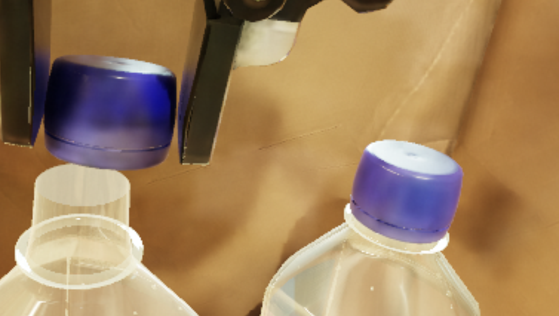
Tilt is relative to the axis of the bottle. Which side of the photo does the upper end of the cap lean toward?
The right.
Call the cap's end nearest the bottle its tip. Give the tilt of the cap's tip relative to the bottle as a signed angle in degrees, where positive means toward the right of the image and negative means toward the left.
-3°
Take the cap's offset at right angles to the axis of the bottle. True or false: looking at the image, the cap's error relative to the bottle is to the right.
True
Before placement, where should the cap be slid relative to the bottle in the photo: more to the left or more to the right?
It should be slid more to the left.
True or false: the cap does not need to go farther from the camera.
True
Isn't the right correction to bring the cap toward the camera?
Yes
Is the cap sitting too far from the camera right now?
Yes
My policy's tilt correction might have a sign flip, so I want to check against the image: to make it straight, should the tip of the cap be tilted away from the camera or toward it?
The tip should be tilted away from the camera.
